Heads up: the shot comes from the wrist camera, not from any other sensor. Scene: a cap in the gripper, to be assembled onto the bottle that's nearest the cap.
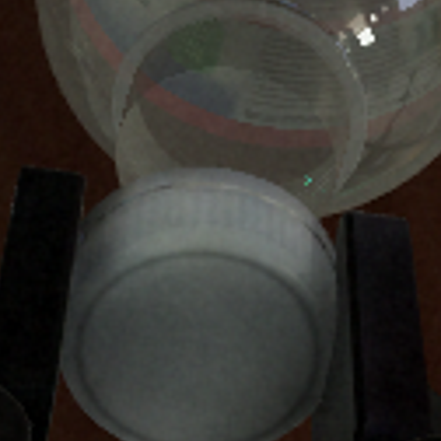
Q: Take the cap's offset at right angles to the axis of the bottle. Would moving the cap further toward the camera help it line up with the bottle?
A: Yes
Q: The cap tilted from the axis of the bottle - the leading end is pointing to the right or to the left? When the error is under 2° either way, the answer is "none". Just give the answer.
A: left
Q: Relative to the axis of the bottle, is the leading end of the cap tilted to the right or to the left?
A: left
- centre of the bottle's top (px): [225, 165]
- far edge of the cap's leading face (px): [172, 394]
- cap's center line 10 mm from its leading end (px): [198, 343]
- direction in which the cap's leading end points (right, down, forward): [-0.03, -0.43, 0.90]
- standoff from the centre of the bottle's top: 0.017 m
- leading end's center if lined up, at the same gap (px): [202, 250]
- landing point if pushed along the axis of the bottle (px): [223, 197]
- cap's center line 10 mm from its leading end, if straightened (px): [185, 342]
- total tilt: 7°
